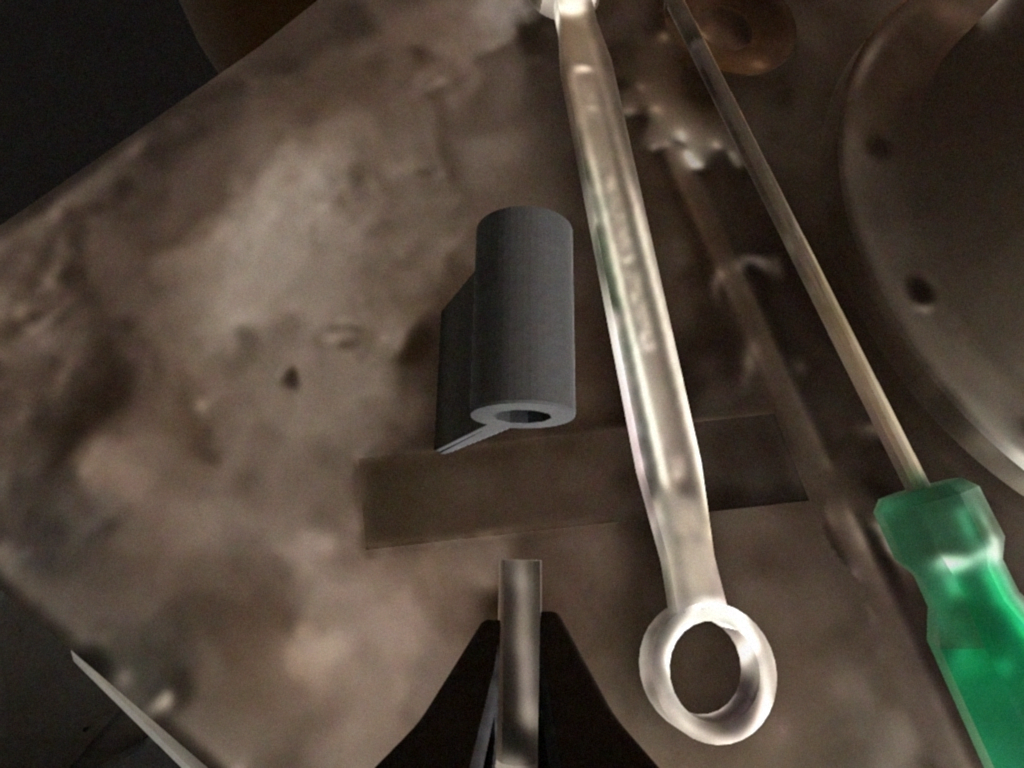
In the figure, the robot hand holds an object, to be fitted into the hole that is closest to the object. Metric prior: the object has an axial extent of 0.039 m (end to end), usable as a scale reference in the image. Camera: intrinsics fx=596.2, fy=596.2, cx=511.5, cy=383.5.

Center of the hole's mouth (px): (522, 416)
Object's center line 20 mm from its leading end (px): (519, 676)
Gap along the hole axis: 27.2 mm
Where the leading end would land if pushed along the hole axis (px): (521, 418)
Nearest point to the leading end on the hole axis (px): (521, 559)
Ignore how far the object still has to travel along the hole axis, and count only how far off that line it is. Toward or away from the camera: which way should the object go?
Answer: Toward the camera
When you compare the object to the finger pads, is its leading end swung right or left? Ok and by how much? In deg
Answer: 1 degree left
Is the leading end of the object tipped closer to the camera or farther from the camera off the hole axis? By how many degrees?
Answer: 2 degrees closer
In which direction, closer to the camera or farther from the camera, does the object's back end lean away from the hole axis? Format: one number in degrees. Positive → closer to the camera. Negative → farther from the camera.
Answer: -2
